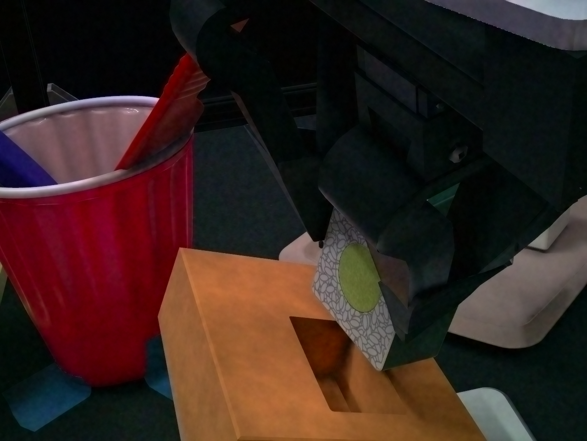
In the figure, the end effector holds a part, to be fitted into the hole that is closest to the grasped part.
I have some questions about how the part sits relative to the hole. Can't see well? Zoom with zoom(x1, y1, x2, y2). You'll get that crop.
zoom(200, 181, 460, 441)
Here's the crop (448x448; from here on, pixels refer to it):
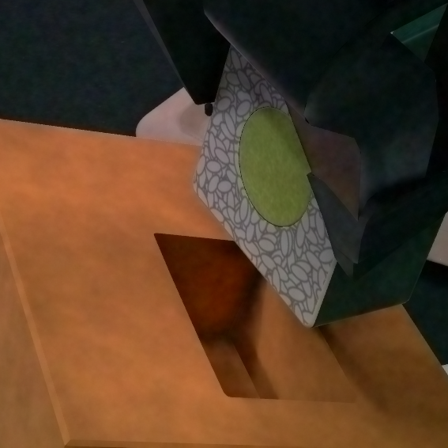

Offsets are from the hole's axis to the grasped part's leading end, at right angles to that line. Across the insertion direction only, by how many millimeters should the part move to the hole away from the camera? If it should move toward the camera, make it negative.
-3.6 mm

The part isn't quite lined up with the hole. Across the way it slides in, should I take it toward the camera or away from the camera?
toward

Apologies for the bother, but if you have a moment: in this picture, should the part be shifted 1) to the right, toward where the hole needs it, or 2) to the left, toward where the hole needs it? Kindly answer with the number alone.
2

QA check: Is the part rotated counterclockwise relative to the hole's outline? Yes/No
Yes

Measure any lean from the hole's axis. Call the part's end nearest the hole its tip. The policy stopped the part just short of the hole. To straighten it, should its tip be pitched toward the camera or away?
Its tip should be pitched toward the camera.

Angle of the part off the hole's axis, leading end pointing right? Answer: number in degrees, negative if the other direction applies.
4

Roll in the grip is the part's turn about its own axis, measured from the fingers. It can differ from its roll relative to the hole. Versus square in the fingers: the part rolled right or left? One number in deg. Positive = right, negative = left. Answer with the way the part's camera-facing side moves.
2
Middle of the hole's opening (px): (250,313)
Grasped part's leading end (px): (294,246)
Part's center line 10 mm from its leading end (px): (311,199)
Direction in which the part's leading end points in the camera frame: [-0.22, 0.83, 0.52]
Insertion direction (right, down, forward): [-0.32, 0.84, 0.43]
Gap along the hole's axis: 13.4 mm
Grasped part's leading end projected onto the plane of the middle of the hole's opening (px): (266,307)
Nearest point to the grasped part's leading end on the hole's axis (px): (279,251)
